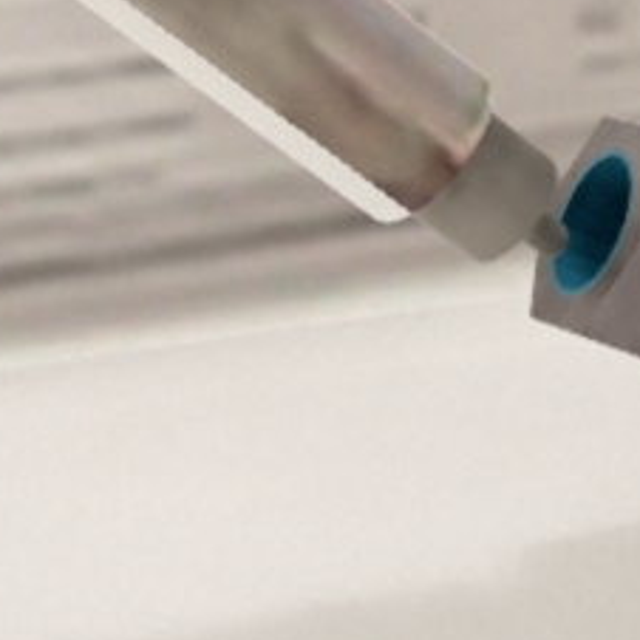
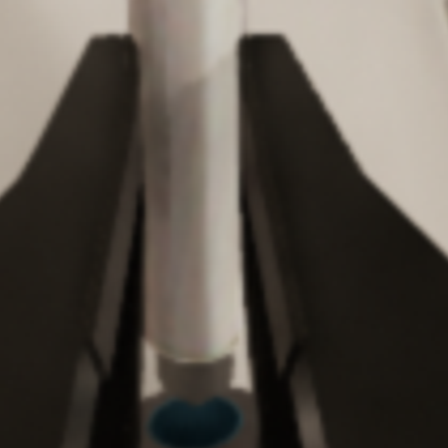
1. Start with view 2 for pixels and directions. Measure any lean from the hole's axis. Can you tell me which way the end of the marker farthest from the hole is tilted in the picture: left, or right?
Right
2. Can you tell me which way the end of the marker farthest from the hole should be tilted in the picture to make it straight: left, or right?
Left
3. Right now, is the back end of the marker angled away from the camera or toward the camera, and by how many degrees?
Toward the camera, 14.7 degrees
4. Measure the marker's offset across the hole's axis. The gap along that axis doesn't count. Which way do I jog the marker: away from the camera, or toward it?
toward
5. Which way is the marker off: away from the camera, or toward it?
away
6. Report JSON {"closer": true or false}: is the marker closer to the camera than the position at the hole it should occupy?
{"closer": false}
